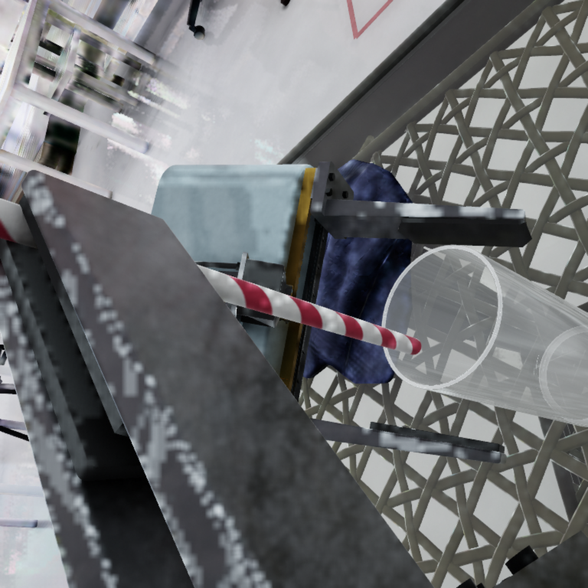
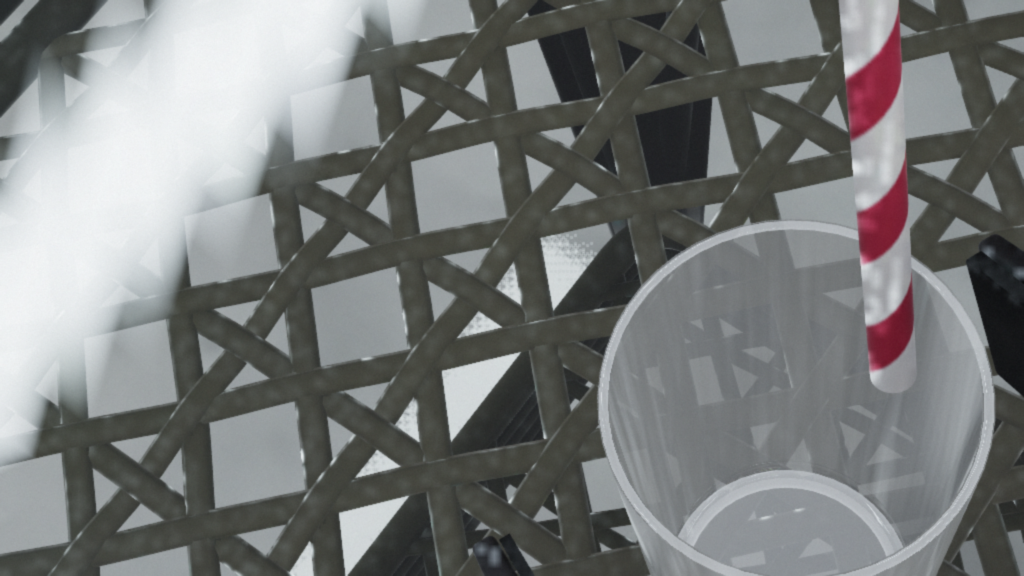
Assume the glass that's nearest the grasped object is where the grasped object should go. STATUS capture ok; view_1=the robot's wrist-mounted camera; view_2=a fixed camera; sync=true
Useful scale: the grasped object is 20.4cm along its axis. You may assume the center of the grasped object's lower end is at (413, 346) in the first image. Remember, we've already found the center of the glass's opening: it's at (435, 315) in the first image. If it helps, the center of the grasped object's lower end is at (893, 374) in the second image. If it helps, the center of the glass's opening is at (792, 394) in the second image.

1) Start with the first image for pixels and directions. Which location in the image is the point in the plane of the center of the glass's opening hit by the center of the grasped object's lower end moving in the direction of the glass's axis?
(418, 348)
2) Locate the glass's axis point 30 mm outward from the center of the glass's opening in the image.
(381, 294)
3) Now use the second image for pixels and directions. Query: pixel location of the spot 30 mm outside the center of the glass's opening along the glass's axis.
(794, 315)
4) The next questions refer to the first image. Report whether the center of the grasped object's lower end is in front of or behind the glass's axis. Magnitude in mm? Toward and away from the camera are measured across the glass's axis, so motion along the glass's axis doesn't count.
behind, 2.3 mm
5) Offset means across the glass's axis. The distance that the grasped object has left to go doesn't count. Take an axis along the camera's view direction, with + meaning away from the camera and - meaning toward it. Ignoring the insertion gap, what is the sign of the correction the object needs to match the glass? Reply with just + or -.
-
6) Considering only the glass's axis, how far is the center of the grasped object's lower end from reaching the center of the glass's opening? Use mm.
3.0 mm
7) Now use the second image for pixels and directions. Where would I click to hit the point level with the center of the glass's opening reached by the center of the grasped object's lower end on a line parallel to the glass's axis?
(891, 382)
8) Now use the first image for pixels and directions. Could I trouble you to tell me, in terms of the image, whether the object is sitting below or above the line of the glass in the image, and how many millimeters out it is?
Below, 14.3 mm
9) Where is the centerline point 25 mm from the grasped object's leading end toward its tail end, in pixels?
(382, 336)
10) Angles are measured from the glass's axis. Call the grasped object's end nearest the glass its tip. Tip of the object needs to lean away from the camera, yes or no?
No
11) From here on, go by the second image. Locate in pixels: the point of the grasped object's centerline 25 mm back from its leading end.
(885, 263)
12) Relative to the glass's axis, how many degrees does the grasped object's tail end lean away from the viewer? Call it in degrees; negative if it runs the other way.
15
